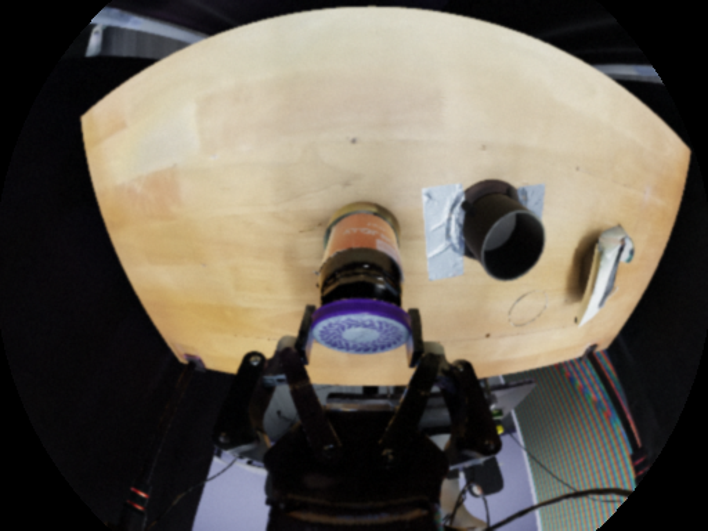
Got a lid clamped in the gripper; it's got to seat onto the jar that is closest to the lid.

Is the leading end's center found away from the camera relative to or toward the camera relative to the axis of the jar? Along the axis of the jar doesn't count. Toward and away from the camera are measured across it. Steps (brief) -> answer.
Leading end at (361, 324), jar at (360, 313)
Gap along the axis ≈ 15.6 mm
Pushed straight on, it lands at (361, 308)
Its miss has a component of 4.8 px toward the camera
Scale that way ≈ 1.01 px/mm
Offset = 4.8 / 1.01 = 4.8 mm
Answer: Toward
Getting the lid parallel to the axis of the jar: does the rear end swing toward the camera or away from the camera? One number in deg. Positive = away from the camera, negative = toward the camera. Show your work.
Leading end at (361, 324)
10 mm back along its center line: (360, 338)
If it were straight, that would be at (360, 336)
The difference has a component of 2.8 px away from the camera
At about 1.0 px/mm, that's 2.8 / 1.0 = 2.8 mm
Its rear end leans asin(2.8 / 10) = 16° that way, so its leading end points toward the camera
Answer: -16
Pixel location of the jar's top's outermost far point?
(359, 340)
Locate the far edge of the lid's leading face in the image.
(360, 343)
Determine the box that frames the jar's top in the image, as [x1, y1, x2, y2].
[319, 280, 401, 339]
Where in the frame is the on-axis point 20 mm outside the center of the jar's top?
(359, 334)
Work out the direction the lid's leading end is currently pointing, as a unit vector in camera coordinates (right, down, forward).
[0.04, -0.76, 0.65]
